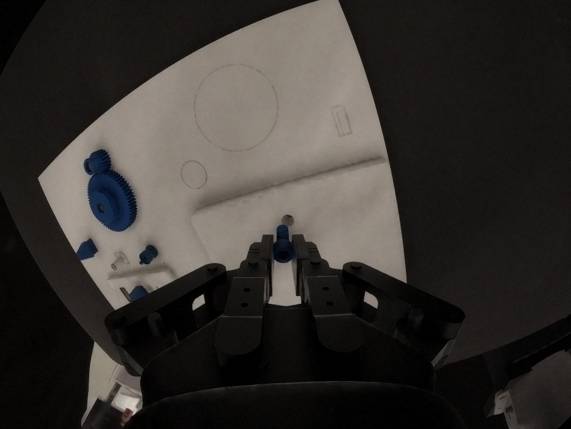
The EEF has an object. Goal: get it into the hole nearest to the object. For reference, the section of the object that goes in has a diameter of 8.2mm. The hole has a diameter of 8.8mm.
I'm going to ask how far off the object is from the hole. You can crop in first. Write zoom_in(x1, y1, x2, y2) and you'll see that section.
zoom_in(230, 180, 330, 280)
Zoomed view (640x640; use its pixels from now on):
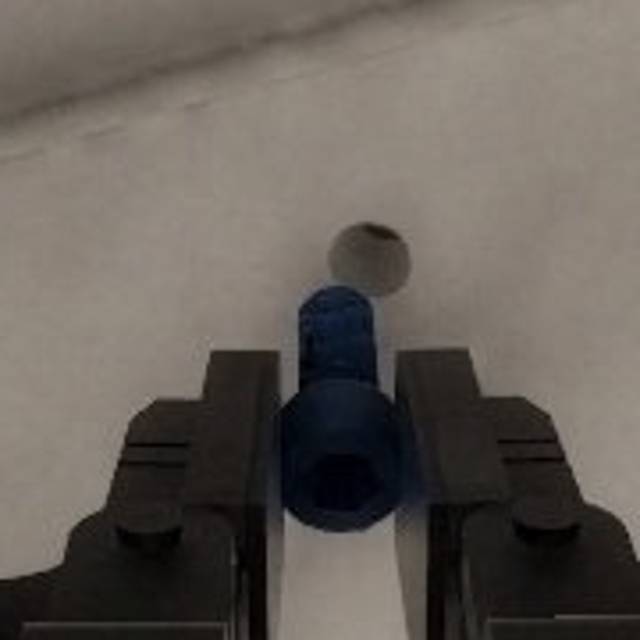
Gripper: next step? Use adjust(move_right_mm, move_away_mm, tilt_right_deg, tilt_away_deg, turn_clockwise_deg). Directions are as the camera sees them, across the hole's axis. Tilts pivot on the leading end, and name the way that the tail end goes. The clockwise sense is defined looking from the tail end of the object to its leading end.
adjust(1.6, -5.3, -11, 0, 0)
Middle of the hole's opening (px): (369, 261)
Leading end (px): (335, 315)
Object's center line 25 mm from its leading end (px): (339, 459)
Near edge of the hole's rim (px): (381, 226)
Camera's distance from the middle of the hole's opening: 18.0 cm
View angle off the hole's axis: 29°
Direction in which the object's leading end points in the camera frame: [-0.02, -0.50, 0.87]
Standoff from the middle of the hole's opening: 0.42 cm
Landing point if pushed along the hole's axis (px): (342, 296)
